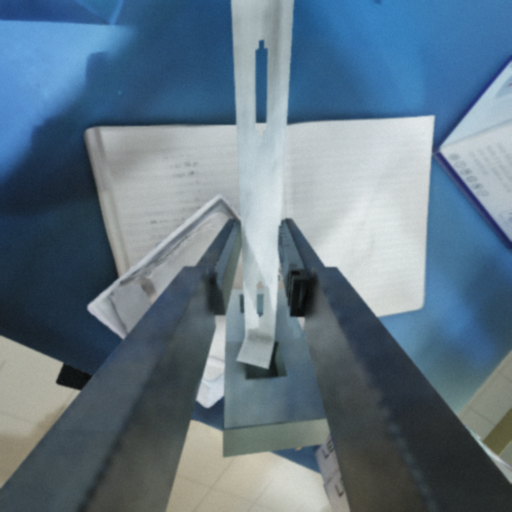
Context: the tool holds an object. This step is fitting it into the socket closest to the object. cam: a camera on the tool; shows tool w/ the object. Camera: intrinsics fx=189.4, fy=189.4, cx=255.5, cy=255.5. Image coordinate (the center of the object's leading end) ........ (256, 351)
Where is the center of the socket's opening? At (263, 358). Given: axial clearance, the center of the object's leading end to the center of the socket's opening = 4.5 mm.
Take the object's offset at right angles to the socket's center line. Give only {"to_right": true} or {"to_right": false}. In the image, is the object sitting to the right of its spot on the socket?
{"to_right": false}
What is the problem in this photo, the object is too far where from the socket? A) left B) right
A
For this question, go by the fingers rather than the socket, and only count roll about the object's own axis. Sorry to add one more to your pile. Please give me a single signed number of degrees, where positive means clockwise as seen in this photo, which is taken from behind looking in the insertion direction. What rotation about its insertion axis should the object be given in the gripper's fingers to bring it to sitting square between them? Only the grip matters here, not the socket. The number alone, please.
-14
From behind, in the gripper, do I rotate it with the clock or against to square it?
against
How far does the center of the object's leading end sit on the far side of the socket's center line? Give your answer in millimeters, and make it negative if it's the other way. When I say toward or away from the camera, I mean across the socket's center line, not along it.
0.9
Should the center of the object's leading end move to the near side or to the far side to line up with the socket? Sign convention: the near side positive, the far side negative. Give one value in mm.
0.9
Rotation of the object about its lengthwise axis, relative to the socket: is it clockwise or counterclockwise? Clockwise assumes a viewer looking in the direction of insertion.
clockwise
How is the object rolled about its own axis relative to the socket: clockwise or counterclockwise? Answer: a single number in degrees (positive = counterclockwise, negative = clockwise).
-22
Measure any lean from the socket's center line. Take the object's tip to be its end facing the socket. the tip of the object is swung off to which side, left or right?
right
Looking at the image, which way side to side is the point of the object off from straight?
Right
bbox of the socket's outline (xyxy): [242, 341, 287, 379]
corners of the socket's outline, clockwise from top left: (242, 343), (278, 341), (287, 376), (245, 379)
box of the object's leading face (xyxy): [236, 335, 274, 368]
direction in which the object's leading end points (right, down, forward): [0.01, 0.89, 0.45]
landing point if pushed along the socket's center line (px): (255, 355)
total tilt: 5 degrees
